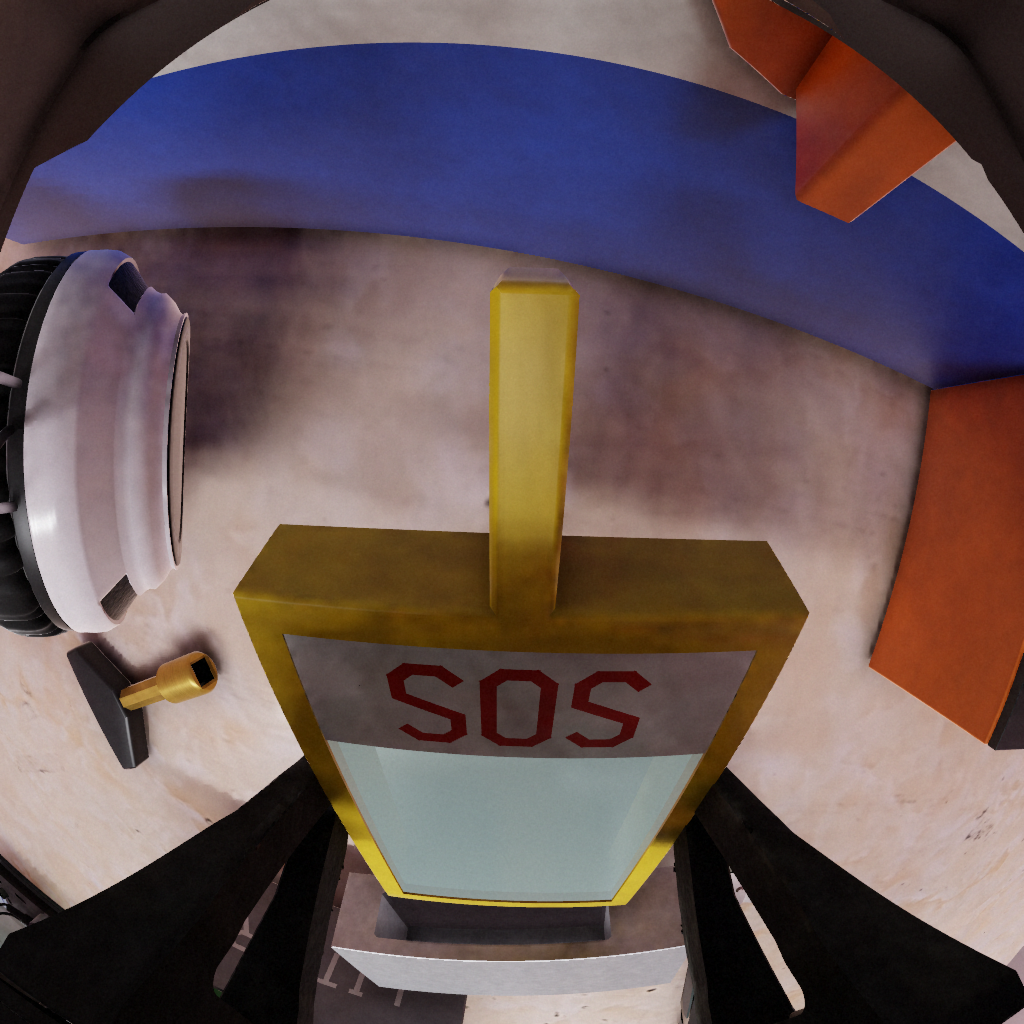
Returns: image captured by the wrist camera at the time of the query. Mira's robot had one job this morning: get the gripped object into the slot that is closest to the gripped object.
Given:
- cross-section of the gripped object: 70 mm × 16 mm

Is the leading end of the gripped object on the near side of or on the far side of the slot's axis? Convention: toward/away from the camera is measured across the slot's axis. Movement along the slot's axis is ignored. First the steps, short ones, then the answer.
Leading end at (508, 883), slot at (490, 920)
Gap along the axis ≈ 12.1 mm
Pushed straight in, it lands at (512, 897)
Its miss has a component of 15.5 px to the far side
Scale that way ≈ 2.76 px/mm
Offset = 15.5 / 2.76 = 5.6 mm
Final answer: far side

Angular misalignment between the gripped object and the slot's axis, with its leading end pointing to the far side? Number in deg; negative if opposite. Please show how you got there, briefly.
If it were straight, the gripped object would be seen about 26° from end-on
It's seen about 17° from end-on
Its back end leans 26 - 17 = 9° to the near side, so its leading end points to the far side
Final answer: 9

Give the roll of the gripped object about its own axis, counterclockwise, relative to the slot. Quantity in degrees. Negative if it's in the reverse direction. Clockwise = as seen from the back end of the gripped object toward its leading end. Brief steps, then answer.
Across its leading end, its midline runs from (390, 872) to (626, 881)
Matched to the slot, that would run from (389, 874) to (626, 879)
So it's rolled about 1° clockwise
Final answer: -1

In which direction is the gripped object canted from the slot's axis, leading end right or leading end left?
left
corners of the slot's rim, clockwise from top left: (382, 891), (607, 890), (611, 939), (373, 936)
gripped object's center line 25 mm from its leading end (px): (509, 856)
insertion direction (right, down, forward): [0.10, 0.91, 0.40]
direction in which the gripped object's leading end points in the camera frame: [-0.02, 0.85, 0.52]
